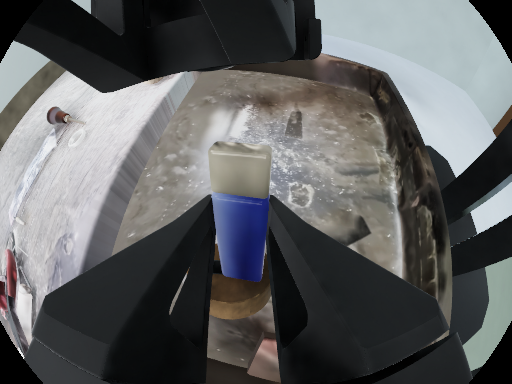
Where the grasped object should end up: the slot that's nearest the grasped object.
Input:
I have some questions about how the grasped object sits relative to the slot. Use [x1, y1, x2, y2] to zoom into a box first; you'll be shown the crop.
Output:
[120, 140, 320, 340]
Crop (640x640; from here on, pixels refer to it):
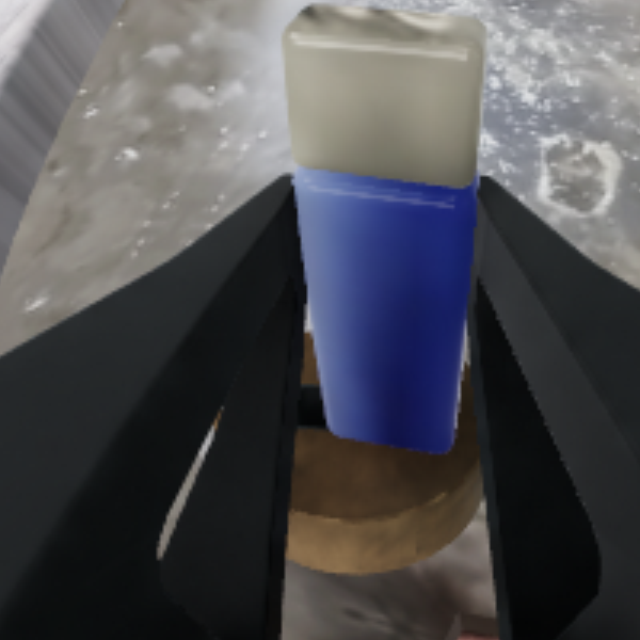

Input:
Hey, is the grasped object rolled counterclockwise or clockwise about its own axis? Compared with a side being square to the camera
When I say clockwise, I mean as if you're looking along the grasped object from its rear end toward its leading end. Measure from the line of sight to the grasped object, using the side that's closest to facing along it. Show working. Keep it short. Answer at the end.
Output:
Across its leading end, its midline runs from (333, 417) to (452, 437)
Square to the camera, that would run from (331, 427) to (453, 427)
So it's rolled about 12° clockwise
Final answer: Clockwise

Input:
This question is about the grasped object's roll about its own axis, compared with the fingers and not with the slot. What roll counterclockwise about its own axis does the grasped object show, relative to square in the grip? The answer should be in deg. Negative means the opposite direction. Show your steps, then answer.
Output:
Across its leading end, its midline runs from (333, 417) to (452, 437)
Square in the fingers, that would run from (331, 427) to (453, 427)
So it's rolled about 12° clockwise
Final answer: -12

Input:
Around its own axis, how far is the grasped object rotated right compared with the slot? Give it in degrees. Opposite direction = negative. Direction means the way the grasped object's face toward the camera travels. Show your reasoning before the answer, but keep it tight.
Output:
Across its leading end, its midline runs from (333, 417) to (452, 437)
Matched to the slot, that would run from (331, 426) to (453, 428)
So it's rolled about 11° left
Final answer: -11

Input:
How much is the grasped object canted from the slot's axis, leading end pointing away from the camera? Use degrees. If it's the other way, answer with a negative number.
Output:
10

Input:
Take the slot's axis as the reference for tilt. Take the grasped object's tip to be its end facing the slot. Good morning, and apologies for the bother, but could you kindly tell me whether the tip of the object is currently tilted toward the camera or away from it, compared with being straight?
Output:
Away

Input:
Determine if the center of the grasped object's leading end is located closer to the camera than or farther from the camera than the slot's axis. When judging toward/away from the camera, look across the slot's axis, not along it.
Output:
Closer

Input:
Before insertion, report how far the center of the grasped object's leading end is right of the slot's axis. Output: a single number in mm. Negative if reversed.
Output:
7.5

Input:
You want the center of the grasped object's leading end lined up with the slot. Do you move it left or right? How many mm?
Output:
7.5 mm left
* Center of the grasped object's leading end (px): (392, 428)
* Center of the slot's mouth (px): (352, 407)
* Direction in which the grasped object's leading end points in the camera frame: [-0.05, 0.83, 0.55]
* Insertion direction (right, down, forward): [-0.03, 0.92, 0.39]
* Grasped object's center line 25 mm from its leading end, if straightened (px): (390, 326)
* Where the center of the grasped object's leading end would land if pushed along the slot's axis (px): (392, 431)
